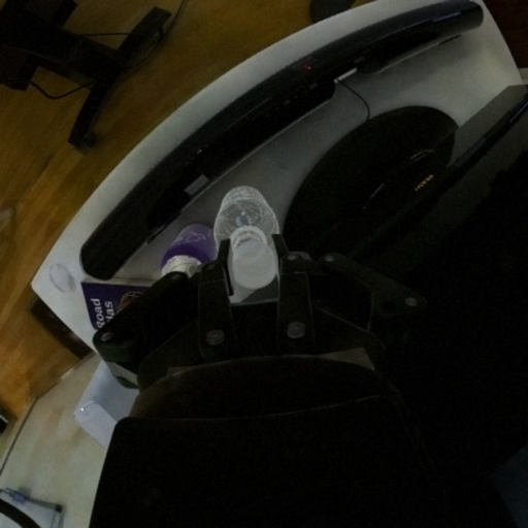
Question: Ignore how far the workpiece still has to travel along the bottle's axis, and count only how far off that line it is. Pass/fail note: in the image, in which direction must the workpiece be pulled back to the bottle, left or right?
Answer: Left
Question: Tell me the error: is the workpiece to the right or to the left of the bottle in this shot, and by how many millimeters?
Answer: To the right, 2.6 millimeters
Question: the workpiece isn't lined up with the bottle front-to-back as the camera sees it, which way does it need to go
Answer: back, away from the camera
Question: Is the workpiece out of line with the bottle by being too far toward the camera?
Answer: Yes
